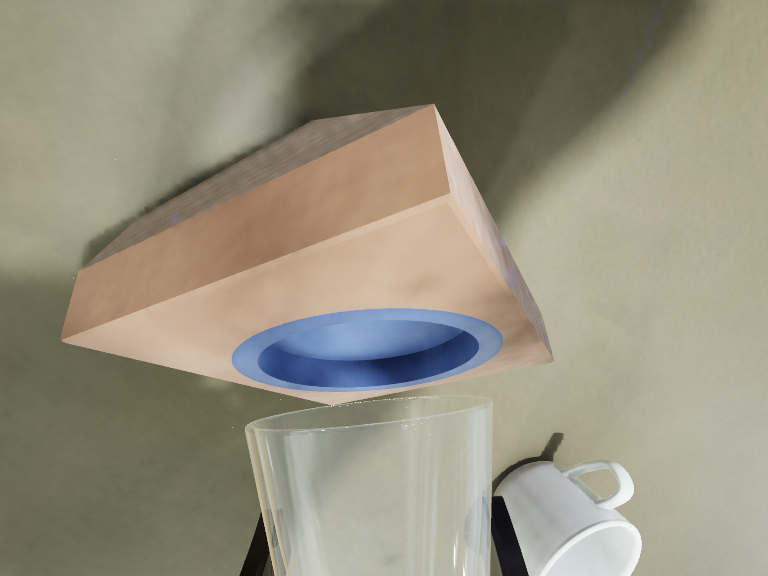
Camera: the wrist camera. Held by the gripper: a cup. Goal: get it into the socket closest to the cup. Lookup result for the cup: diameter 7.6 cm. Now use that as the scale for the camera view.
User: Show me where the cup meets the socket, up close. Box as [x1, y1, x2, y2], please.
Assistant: [80, 106, 550, 576]
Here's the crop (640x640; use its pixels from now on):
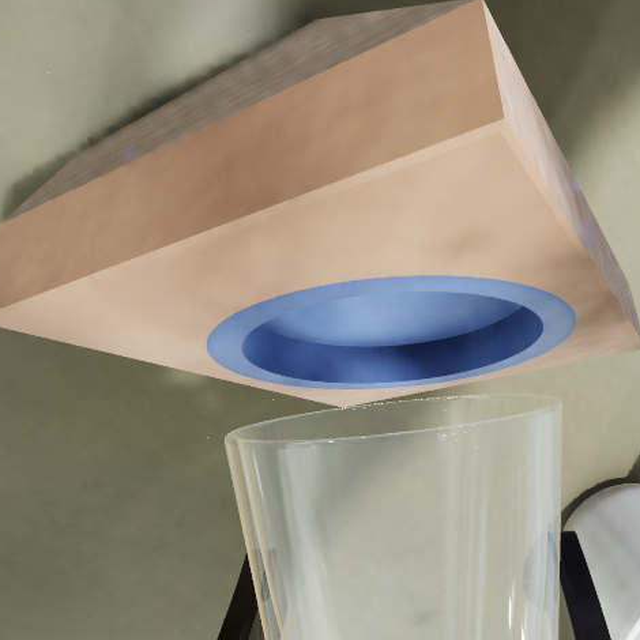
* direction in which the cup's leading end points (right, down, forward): [-0.10, -0.98, 0.19]
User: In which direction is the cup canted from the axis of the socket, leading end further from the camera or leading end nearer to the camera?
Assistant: nearer
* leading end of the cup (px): (395, 412)
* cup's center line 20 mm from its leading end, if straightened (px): (401, 506)
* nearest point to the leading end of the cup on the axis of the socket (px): (399, 418)
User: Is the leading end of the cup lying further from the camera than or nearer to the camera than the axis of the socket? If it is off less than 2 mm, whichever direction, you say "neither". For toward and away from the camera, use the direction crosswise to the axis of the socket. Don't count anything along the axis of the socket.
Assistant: nearer
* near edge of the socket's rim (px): (391, 292)
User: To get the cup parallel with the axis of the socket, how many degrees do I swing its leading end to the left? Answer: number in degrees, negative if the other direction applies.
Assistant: -1
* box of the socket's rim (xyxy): [241, 291, 543, 383]
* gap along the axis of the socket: 18.2 mm
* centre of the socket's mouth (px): (395, 347)
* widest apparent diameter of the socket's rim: 303 px
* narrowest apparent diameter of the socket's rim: 89 px
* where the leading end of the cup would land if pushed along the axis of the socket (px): (390, 338)
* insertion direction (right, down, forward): [-0.08, -0.89, 0.44]
